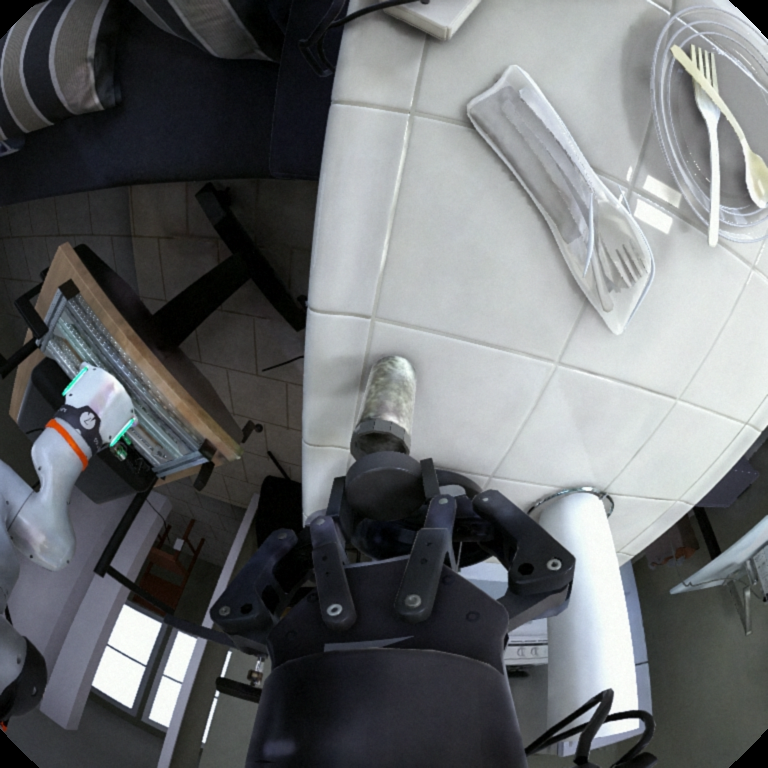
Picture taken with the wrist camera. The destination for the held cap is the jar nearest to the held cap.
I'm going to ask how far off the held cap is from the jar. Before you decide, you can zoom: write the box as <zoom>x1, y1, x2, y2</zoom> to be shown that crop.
<zoom>300, 350, 470, 520</zoom>
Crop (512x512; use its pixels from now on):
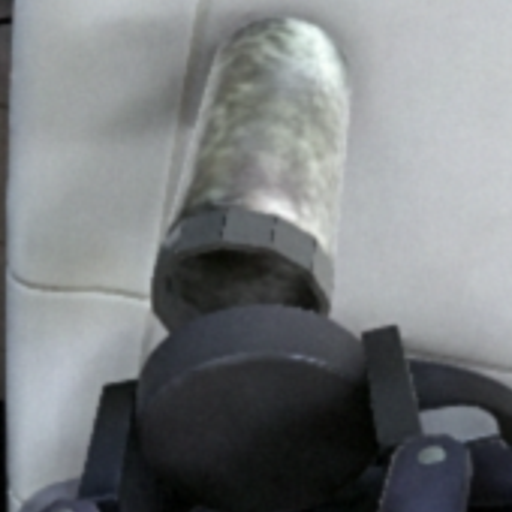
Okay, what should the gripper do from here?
Swing the held cap's back end 10 degrees left and 8 degrees to the far side, pivoting on its leading end. Shift the held cap 6.5 mm left and 11.1 mm to the far side. Then slide it straight on.
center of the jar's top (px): [239, 308]
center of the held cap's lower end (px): [257, 392]
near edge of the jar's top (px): [248, 244]
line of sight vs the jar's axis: 49 degrees
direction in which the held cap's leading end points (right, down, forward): [-0.06, -0.52, 0.85]
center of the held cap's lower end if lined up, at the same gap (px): [218, 419]
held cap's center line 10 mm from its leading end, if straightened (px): [250, 435]
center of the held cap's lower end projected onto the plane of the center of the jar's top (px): [275, 278]
